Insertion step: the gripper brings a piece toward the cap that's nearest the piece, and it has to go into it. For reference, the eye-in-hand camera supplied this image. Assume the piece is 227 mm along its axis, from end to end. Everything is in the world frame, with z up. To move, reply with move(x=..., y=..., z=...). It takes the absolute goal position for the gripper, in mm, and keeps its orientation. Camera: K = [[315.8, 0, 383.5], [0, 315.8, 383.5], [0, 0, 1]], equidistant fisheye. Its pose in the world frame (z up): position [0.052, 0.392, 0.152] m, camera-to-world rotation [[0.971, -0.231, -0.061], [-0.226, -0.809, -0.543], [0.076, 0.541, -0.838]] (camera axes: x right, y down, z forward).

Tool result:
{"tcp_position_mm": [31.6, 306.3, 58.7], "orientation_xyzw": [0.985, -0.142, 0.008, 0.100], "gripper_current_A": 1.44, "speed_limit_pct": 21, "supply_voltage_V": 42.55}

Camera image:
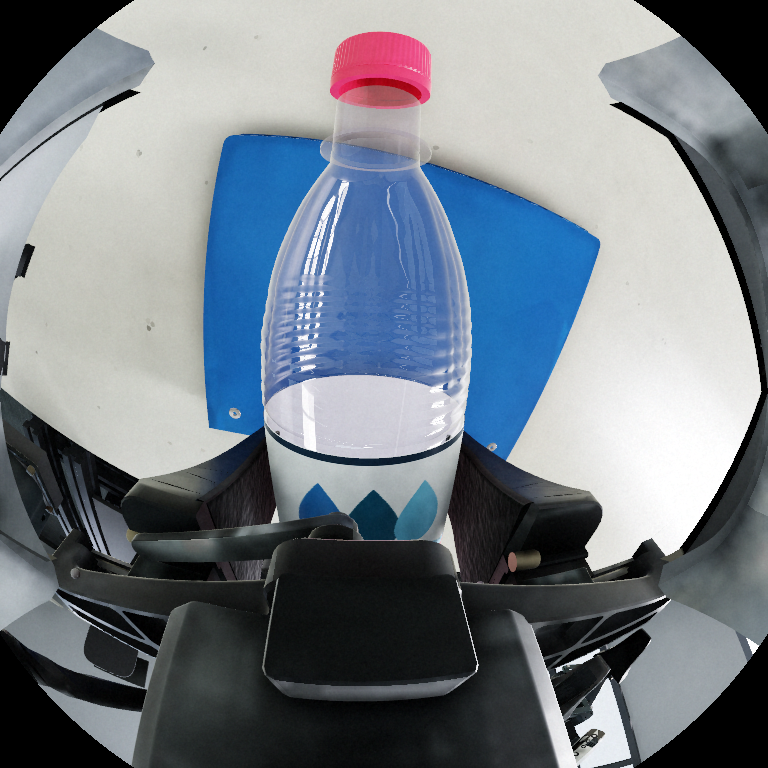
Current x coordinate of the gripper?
31.6
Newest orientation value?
[0.985, -0.142, 0.008, 0.100]
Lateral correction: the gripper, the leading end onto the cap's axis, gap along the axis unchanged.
move(x=31.8, y=306.0, z=53.9)
